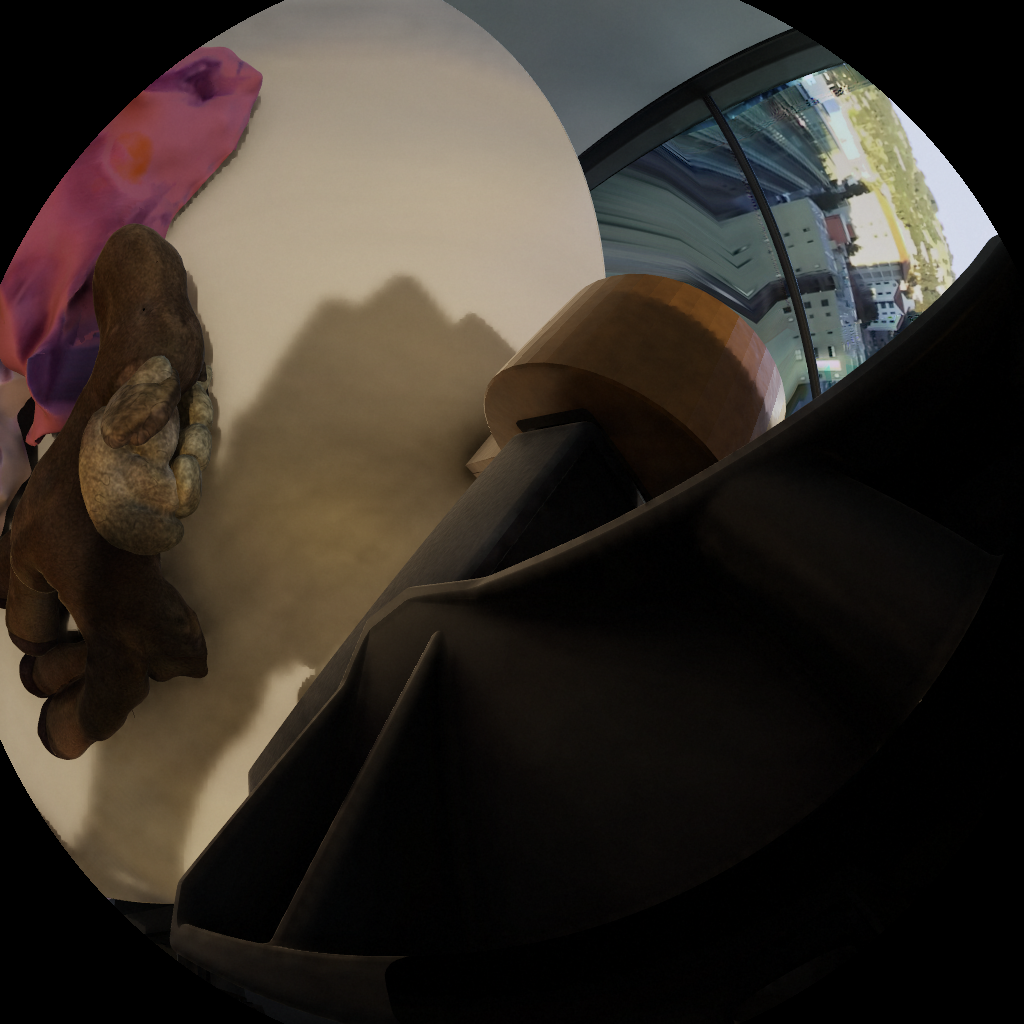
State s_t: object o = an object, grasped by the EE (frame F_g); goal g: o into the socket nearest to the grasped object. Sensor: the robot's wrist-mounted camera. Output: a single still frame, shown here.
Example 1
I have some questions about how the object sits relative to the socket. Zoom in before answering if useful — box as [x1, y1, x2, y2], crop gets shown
[450, 300, 760, 610]
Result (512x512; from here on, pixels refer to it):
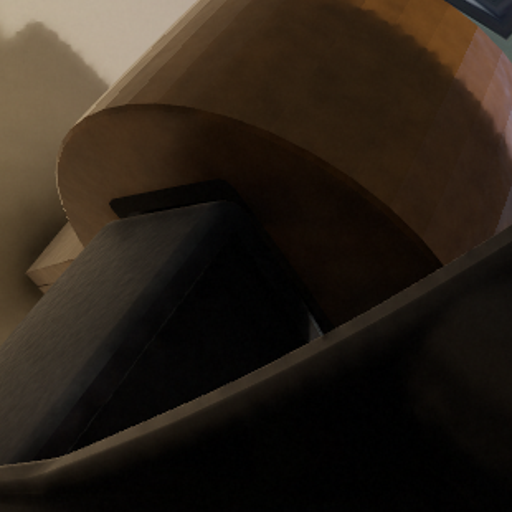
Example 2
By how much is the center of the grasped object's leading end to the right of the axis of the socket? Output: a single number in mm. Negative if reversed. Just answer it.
0.0
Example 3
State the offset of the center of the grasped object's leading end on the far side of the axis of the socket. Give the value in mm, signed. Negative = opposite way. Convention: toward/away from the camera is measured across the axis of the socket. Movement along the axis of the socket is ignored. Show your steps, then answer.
Leading end at (248, 308), socket at (251, 304)
Gap along the axis ≈ 6.8 mm
Pushed straight in, it lands at (267, 279)
Its miss has a component of 29.2 px to the near side
Scale that way ≈ 2.41 px/mm
Offset = 29.2 / 2.41 = 12.1 mm
Answer: -12.1
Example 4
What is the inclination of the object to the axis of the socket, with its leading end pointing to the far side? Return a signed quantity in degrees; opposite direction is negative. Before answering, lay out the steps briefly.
Leading end at (248, 308)
20 mm back along its center line: (187, 397)
If it were straight, that would be at (186, 401)
The difference has a component of 3.1 px to the near side
At about 1.63 px/mm, that's 3.1 / 1.63 = 1.9 mm
Its rear end leans asin(1.9 / 20) = 5° that way, so its leading end points to the far side
Answer: +5
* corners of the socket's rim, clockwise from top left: (123, 213), (230, 197), (371, 394), (263, 375)
